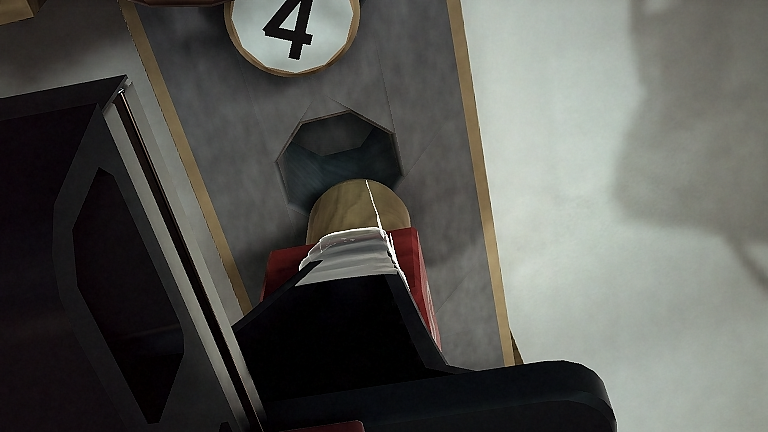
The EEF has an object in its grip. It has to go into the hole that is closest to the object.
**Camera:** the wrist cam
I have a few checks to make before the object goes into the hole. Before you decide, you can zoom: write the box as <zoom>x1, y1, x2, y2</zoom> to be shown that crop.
<zoom>240, 20, 570, 350</zoom>
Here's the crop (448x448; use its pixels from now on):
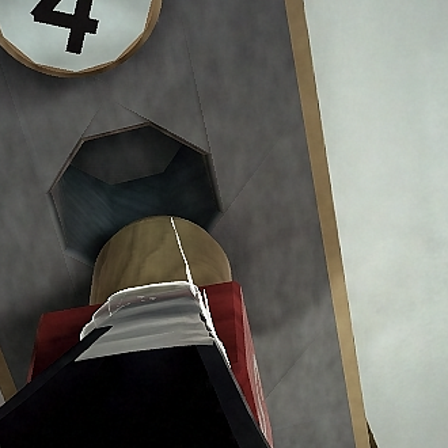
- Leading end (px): (162, 266)
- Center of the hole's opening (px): (135, 204)
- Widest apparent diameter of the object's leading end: 125 px
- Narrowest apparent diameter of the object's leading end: 105 px
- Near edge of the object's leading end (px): (153, 212)
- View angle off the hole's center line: 30 degrees
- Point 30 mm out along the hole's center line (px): (151, 302)
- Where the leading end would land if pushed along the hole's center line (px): (161, 259)
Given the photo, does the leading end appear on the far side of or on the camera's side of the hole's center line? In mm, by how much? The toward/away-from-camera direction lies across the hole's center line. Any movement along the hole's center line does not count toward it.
12.1 mm to the far side
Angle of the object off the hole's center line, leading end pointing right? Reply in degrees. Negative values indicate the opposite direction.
7
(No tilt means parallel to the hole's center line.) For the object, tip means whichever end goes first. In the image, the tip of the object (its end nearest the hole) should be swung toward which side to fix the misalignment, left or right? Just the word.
left
